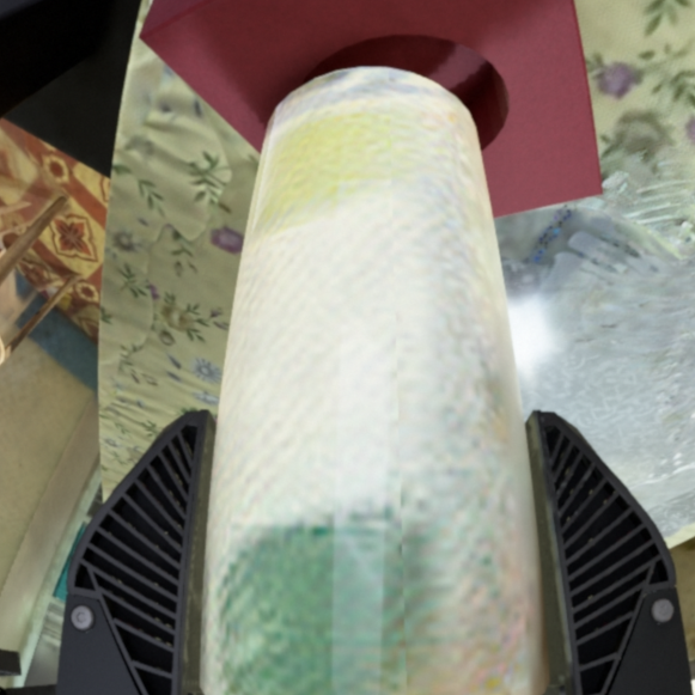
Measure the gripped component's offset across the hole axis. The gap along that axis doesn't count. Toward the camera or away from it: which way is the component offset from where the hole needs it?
Away
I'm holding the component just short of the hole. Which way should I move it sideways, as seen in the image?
Right.
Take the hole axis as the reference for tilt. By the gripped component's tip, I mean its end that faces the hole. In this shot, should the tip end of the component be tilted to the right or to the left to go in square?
It should be tilted to the left.
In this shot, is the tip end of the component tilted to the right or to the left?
It's tilted to the right.
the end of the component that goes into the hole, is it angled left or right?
right
